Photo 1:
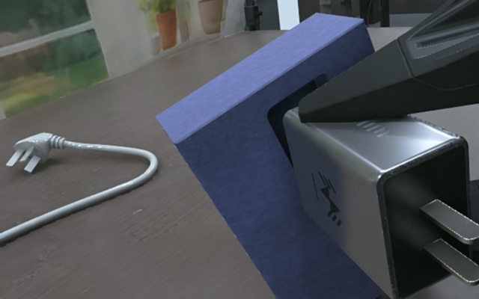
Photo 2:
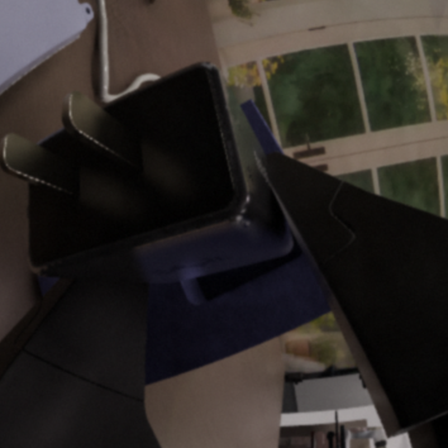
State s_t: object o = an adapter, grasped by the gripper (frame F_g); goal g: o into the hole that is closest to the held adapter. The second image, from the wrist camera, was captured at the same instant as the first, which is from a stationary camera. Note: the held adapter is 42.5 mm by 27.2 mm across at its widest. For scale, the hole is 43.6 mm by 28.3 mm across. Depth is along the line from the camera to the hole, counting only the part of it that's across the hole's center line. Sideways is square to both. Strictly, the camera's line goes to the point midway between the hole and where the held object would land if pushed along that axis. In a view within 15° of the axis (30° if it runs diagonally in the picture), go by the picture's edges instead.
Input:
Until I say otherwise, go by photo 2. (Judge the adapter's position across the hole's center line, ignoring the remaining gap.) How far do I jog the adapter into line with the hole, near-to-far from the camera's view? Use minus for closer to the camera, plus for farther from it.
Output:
-2.4 mm
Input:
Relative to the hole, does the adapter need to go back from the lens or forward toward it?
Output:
Forward toward the lens, 2.4 mm.
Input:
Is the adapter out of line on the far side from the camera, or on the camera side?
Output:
On the far side from the camera, 2.4 mm.
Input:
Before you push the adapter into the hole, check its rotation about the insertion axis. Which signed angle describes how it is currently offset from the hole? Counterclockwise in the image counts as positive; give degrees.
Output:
-12°
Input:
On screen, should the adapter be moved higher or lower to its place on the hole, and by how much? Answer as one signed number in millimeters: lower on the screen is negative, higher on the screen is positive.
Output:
-3.1 mm
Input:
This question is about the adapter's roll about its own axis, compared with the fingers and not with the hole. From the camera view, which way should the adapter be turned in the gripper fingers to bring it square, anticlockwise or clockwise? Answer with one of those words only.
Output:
anticlockwise
